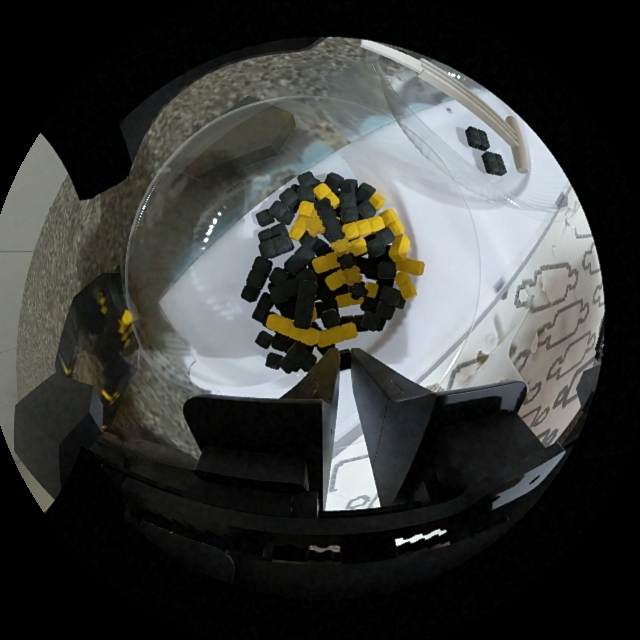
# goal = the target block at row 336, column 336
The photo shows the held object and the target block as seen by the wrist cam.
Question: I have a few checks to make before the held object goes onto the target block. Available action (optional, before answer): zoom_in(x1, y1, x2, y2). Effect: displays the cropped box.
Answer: zoom_in(270, 320, 380, 430)
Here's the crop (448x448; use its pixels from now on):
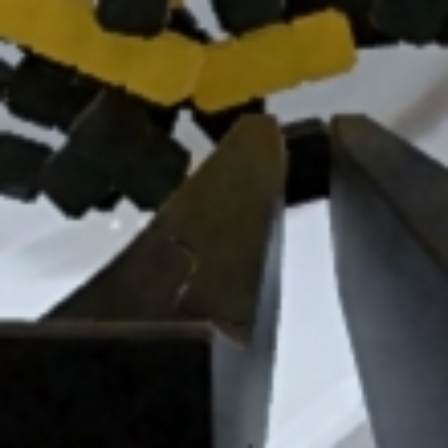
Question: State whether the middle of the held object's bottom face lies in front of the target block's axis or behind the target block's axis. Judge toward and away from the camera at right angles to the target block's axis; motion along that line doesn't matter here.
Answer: Behind
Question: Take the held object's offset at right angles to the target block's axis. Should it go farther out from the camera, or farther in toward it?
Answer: Farther in toward the camera, 10.6 mm.
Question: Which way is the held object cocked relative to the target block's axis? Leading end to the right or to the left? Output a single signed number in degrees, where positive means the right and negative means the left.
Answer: -3
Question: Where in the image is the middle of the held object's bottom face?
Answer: [300, 153]
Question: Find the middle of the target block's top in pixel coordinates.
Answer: [272, 66]
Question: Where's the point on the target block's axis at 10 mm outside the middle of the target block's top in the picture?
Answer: [273, 86]
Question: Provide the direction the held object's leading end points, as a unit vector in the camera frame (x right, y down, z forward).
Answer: [0.01, -0.14, 0.99]
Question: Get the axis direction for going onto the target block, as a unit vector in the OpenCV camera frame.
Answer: [0.06, -0.16, 0.99]
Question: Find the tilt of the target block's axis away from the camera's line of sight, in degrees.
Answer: 13°
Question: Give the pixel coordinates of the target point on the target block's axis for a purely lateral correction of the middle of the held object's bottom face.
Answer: [272, 72]
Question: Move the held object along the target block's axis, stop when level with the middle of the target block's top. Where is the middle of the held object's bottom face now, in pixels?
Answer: [299, 144]
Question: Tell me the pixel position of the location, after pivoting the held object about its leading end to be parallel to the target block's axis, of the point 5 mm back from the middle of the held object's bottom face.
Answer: [302, 166]
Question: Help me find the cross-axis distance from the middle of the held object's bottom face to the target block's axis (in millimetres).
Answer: 10.8 mm
